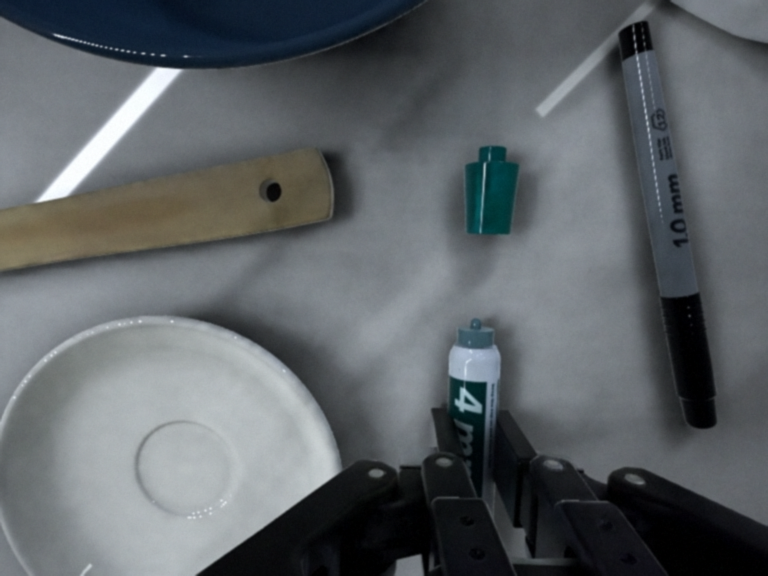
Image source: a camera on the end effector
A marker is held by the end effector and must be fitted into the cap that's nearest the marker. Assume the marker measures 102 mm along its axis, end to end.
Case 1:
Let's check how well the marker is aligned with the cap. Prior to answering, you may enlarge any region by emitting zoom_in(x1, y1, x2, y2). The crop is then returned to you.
zoom_in(340, 160, 650, 470)
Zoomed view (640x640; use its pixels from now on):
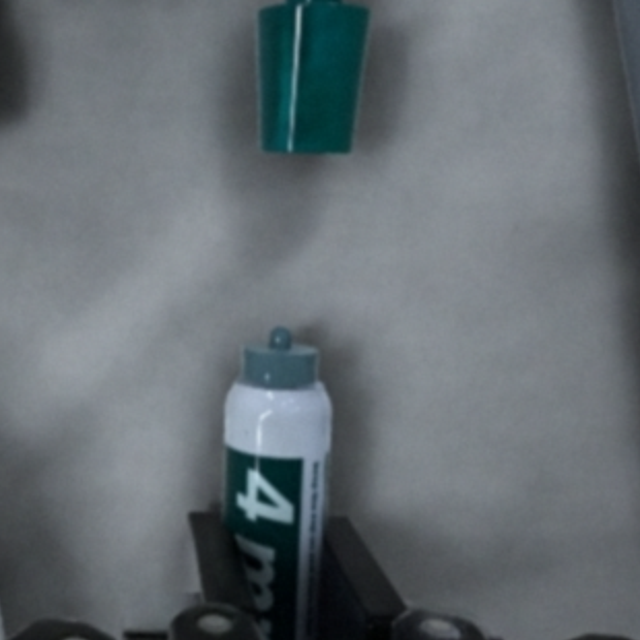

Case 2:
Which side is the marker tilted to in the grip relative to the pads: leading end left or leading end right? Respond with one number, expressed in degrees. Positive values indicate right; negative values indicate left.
0

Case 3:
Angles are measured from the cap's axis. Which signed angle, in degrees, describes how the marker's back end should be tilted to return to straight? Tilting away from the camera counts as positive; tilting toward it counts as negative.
+3°

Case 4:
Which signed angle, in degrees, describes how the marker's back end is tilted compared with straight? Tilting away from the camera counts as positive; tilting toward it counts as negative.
-3°

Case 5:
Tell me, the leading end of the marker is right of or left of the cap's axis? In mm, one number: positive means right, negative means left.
-2

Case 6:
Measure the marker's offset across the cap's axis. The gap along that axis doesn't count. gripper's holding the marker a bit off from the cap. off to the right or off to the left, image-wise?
to the left
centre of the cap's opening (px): (305, 153)
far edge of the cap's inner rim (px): (305, 153)
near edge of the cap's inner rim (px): (305, 153)
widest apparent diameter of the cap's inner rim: 84 px
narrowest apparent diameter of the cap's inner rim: 1 px
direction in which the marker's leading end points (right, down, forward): [0.02, -1.00, -0.08]
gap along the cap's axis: 29 mm
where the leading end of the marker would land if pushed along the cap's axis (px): (290, 152)
